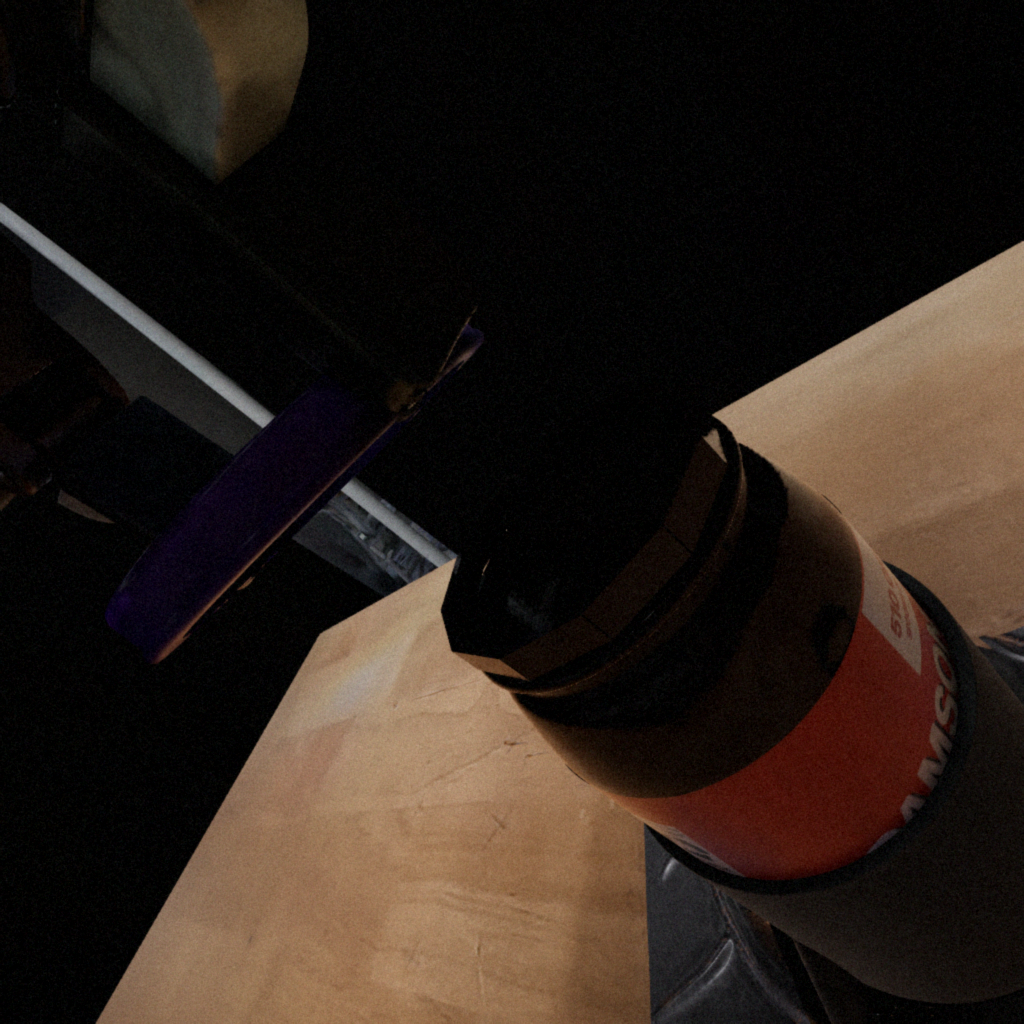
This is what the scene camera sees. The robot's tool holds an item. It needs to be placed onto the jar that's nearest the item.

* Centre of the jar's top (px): (553,508)
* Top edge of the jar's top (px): (658,378)
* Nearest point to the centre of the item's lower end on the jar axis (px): (419,389)
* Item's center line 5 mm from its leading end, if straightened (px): (307,471)
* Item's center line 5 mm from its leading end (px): (309,468)

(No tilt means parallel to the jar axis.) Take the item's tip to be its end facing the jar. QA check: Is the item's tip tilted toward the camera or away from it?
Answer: The tip is tilted 8° toward the camera.
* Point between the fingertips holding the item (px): (369,499)
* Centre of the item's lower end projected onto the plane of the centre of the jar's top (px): (478,599)
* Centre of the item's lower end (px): (333,491)
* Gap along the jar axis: 31.1 mm
